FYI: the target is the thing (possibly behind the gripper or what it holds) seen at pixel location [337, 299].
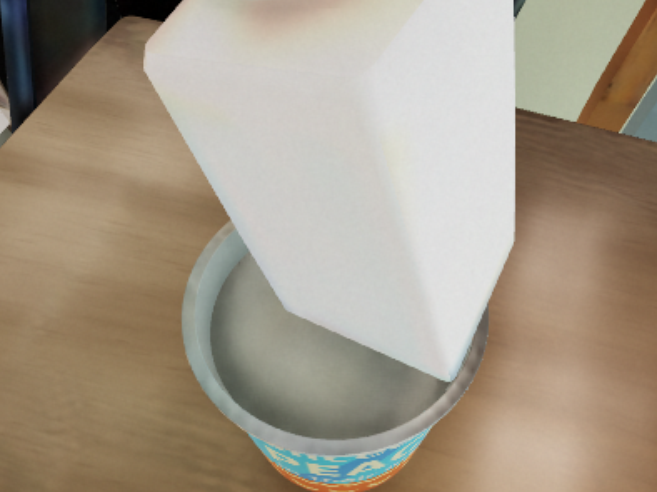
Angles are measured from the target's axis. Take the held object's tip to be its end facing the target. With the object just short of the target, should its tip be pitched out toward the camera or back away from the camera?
Out toward the camera
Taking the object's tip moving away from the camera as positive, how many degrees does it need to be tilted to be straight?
-2°
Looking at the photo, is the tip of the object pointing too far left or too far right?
It's pointing too far right.
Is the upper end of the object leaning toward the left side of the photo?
Yes
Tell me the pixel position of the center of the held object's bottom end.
[400, 276]
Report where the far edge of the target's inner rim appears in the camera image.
[351, 193]
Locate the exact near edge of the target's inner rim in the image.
[319, 439]
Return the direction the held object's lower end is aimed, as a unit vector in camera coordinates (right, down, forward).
[0.21, 0.43, 0.88]
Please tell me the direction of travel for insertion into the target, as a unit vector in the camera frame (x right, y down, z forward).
[-0.04, 0.46, 0.89]
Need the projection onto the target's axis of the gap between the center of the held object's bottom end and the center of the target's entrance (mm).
10.1 mm
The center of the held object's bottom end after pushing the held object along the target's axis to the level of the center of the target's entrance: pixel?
[394, 300]
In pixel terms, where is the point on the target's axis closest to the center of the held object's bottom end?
[337, 275]
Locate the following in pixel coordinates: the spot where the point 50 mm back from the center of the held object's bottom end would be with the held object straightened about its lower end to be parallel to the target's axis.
[451, 29]
